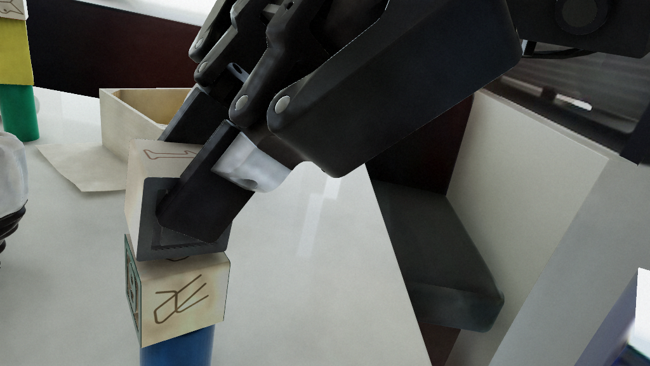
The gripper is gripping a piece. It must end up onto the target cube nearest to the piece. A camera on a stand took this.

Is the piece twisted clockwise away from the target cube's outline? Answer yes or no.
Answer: Yes
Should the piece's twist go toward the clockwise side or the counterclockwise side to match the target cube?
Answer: counterclockwise
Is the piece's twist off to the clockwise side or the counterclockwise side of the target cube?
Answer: clockwise
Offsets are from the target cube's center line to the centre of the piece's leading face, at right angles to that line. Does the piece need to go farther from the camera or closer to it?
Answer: Closer to the camera, by 4.7 mm.
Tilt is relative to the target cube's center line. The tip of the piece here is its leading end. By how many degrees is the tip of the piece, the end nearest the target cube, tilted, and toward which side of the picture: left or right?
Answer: 6° to the left
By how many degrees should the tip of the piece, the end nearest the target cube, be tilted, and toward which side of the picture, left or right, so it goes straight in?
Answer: 6° to the right
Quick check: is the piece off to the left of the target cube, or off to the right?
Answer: It's off to the left.
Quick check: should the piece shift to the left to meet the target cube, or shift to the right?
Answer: It should shift to the right.
